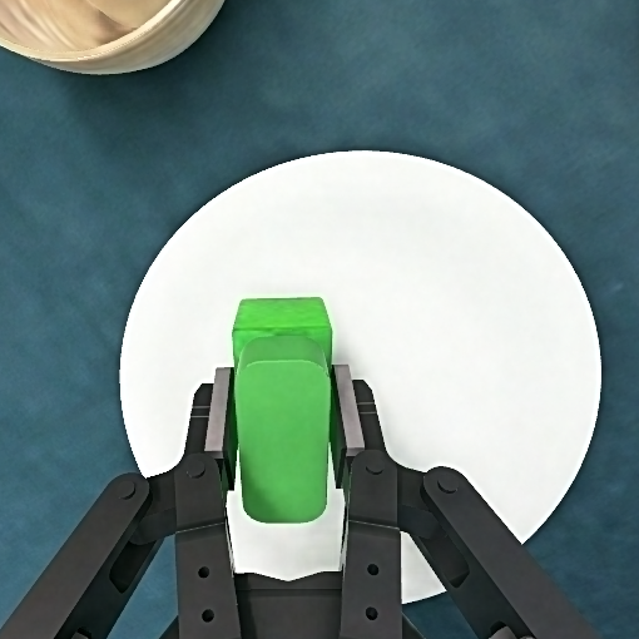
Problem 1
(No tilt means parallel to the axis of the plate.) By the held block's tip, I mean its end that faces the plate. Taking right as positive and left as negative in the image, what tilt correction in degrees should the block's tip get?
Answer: 9.0°
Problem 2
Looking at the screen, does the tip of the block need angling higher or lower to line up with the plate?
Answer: Lower
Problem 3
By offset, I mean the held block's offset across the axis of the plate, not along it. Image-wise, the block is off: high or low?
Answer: High
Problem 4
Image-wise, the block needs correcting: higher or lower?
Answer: Lower
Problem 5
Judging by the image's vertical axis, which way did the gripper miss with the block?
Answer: Up
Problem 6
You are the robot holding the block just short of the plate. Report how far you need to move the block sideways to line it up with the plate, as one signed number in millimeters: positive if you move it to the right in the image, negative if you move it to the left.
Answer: +23.6 mm
